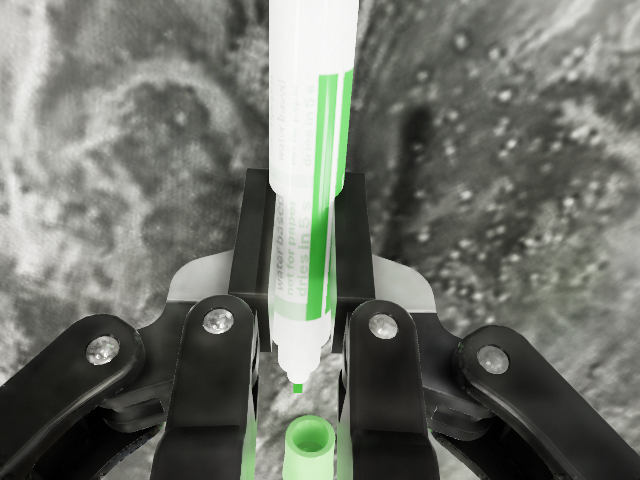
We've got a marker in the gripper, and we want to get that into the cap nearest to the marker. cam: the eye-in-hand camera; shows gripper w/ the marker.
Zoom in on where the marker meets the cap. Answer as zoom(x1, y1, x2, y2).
zoom(170, 240, 410, 480)
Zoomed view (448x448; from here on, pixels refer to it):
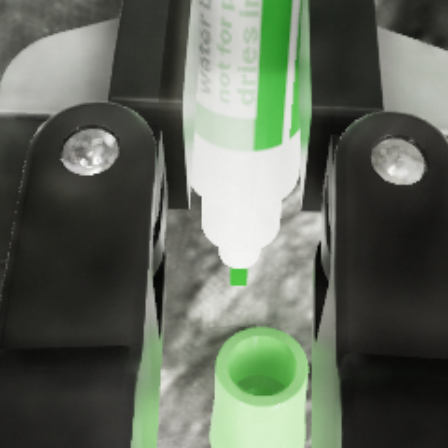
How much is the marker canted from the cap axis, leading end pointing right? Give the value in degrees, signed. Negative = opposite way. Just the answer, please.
0
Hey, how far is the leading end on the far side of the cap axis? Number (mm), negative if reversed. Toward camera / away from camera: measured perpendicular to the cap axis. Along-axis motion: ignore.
-4.9
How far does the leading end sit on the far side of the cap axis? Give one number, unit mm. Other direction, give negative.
-4.9
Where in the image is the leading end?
(238, 279)
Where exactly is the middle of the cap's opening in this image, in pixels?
(262, 365)
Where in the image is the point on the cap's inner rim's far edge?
(263, 335)
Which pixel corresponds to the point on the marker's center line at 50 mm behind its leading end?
(249, 26)
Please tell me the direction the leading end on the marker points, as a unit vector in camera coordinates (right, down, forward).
[-0.05, 0.84, 0.54]
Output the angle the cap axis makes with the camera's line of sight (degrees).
36°
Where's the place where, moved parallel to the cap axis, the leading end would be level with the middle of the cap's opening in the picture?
(234, 387)
